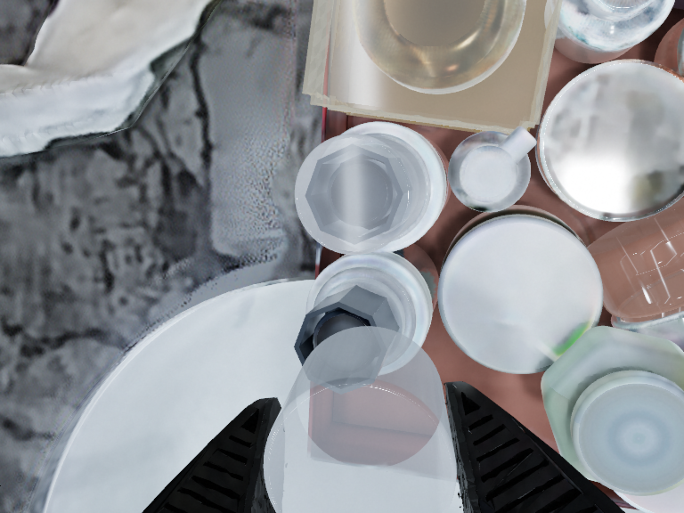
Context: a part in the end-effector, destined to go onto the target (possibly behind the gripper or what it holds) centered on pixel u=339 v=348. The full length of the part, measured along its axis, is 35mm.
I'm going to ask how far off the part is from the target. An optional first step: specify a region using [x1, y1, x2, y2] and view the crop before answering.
[260, 153, 620, 513]
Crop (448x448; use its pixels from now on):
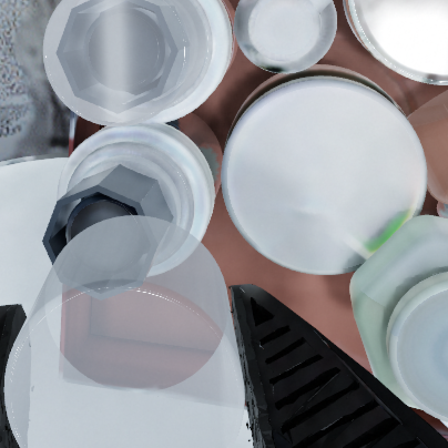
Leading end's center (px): (135, 305)
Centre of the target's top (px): (99, 243)
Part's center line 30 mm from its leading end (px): (124, 381)
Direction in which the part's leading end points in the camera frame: [0.09, -0.13, 0.99]
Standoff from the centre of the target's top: 37.4 mm
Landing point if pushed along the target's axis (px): (167, 243)

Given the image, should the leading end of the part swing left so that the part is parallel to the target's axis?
No
